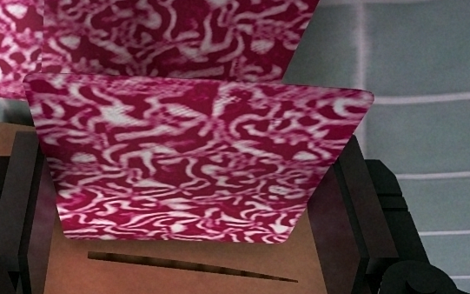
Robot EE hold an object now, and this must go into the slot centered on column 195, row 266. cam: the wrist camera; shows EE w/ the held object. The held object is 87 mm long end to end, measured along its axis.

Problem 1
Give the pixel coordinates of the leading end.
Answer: (175, 240)

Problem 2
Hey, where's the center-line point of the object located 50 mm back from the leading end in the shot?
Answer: (186, 168)

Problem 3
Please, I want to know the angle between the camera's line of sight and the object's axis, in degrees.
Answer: 17°

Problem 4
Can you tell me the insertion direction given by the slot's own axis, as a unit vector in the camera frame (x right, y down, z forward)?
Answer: [-0.25, 0.48, 0.84]

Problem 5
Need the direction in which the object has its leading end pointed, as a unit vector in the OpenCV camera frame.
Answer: [-0.03, 0.38, 0.92]

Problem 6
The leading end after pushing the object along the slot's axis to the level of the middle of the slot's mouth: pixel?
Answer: (169, 249)

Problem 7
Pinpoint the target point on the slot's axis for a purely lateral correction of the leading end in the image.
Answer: (202, 258)

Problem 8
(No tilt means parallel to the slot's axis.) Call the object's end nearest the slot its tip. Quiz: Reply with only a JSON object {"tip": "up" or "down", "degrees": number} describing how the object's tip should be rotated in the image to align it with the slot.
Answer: {"tip": "down", "degrees": 7}

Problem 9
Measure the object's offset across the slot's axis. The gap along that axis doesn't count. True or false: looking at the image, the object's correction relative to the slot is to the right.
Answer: True

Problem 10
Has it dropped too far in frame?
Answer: No

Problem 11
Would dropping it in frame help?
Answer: Yes

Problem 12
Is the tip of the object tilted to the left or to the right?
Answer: The tip is tilted to the right.

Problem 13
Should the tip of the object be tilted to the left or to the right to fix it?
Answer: The tip should be tilted to the left.

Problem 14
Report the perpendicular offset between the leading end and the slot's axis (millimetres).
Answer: 8.3 mm
